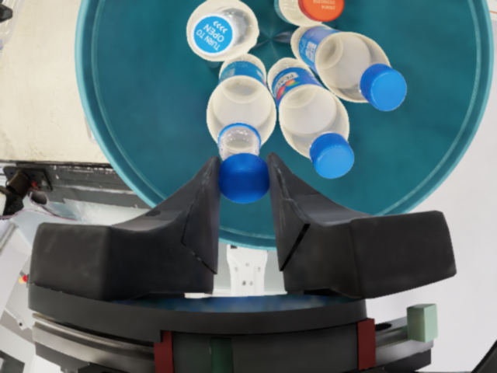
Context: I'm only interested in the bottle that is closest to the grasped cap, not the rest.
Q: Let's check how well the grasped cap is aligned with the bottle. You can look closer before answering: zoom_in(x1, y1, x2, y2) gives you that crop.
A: zoom_in(190, 120, 290, 220)
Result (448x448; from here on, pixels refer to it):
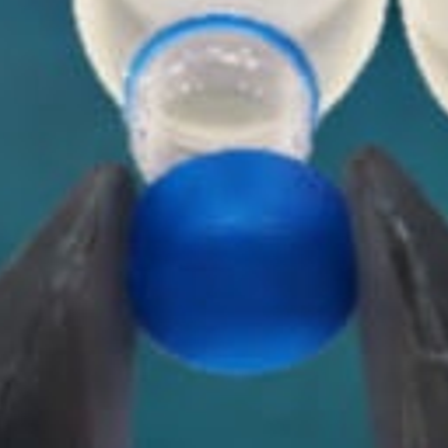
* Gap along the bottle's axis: 18.0 mm
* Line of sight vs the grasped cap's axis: 41°
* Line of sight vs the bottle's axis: 33°
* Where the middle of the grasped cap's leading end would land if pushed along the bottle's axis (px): [242, 164]
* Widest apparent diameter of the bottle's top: 169 px
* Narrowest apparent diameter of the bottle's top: 139 px
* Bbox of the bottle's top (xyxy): [134, 76, 302, 217]
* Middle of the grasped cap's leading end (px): [241, 237]
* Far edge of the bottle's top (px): [217, 217]
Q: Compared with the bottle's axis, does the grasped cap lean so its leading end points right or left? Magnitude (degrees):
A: 2° left
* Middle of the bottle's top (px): [219, 150]
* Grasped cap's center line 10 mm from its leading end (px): [243, 288]
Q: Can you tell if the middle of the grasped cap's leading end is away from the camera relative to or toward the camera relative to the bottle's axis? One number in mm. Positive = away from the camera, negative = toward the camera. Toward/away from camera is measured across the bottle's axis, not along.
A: +2.4
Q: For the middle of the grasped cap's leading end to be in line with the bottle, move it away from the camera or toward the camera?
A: Toward
